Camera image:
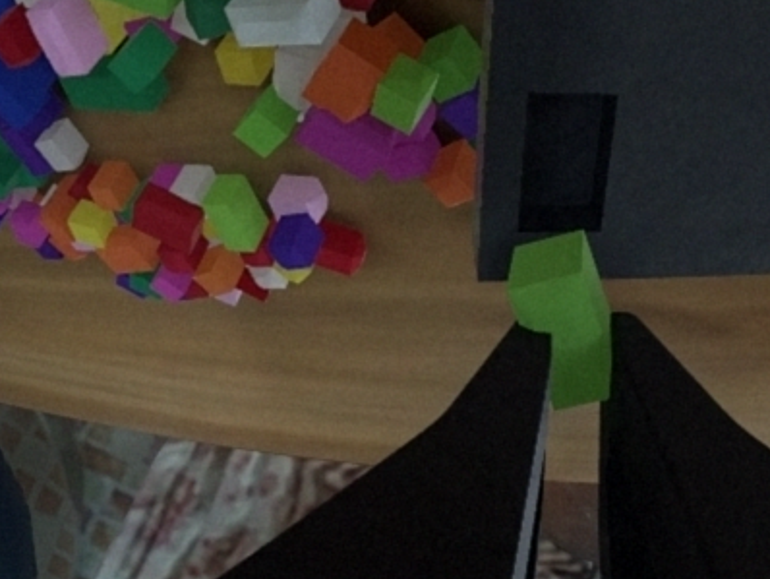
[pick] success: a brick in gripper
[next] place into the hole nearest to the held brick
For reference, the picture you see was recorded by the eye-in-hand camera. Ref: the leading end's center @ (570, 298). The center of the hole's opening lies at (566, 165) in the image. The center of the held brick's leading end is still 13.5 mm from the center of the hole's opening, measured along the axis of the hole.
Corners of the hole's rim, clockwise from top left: (528, 91), (618, 94), (600, 231), (517, 232)
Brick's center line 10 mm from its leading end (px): (566, 347)
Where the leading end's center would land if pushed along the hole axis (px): (551, 237)
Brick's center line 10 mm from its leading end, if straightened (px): (586, 353)
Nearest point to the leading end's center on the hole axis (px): (587, 220)
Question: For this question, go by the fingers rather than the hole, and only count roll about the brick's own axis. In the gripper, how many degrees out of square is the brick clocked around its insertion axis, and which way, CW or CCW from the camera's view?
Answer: 21° CCW
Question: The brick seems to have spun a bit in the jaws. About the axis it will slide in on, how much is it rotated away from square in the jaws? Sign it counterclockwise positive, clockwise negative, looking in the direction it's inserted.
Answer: 21°
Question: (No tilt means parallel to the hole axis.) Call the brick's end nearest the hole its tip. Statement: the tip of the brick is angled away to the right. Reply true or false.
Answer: true
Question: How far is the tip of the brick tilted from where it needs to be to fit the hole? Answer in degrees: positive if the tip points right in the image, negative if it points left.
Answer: +10°
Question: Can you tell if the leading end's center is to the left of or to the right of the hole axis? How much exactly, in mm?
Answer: 4.6 mm left
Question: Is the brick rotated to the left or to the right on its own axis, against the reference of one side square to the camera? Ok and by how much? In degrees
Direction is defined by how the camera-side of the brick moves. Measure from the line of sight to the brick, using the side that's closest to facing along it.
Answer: 20 degrees left
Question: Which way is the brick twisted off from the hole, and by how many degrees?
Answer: Counterclockwise, 22°
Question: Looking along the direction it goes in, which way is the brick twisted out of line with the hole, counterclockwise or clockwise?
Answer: It's twisted 22° counterclockwise out of line.
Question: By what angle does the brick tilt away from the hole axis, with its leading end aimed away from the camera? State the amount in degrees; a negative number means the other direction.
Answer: 8
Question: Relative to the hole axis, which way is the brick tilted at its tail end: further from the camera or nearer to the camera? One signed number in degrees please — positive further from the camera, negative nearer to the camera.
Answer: -8
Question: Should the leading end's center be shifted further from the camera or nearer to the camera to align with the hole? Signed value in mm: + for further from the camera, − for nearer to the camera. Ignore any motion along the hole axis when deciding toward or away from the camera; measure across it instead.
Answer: -9.3
